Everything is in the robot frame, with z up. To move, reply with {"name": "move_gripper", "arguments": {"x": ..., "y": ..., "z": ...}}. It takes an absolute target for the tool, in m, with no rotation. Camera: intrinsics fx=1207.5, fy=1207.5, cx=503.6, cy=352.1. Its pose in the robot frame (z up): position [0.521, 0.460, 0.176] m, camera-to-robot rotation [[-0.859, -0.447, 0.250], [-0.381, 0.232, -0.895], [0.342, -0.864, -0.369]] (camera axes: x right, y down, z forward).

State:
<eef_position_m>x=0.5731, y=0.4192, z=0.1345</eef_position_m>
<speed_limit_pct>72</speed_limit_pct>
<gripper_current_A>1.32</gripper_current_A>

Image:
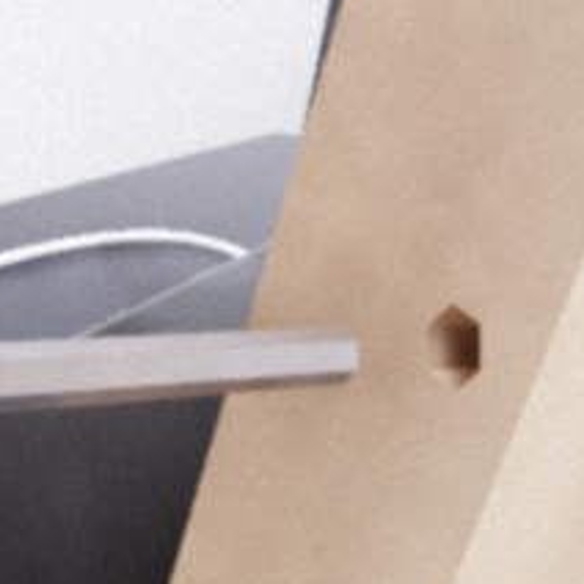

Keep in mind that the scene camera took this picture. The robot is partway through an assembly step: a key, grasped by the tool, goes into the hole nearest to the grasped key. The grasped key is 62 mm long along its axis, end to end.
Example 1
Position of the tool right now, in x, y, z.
x=0.5731, y=0.4192, z=0.1345
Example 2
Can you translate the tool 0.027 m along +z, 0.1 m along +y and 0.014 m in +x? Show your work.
Now at x=0.5731, y=0.4192, z=0.1345
Move by x=0.0140, y=0.1000, z=0.0270
x: 0.5731 + 0.0140 = 0.5871
y: 0.4192 + 0.1000 = 0.5192
z: 0.1345 + 0.0270 = 0.1615
Answer: {"name": "move_gripper", "arguments": {"x": 0.5871, "y": 0.5192, "z": 0.1615}}
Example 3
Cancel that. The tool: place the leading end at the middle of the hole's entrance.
{"name": "move_gripper", "arguments": {"x": 0.5701, "y": 0.4037, "z": 0.1326}}
